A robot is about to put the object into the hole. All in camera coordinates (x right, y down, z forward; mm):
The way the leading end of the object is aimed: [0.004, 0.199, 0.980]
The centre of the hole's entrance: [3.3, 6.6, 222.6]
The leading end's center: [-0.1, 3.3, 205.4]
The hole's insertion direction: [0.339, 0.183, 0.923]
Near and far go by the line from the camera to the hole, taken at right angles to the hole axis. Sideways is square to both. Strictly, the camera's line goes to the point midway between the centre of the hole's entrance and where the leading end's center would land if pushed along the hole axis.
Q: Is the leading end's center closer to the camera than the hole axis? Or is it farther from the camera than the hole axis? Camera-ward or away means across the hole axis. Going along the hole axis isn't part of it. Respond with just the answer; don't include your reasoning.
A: Closer
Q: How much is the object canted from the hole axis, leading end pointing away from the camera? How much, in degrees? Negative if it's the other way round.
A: +17
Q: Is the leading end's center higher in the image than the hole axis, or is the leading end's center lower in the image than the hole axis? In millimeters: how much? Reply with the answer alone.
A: Higher, 1.2 mm
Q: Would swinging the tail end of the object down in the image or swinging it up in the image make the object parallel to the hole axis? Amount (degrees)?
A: Down, 9 degrees
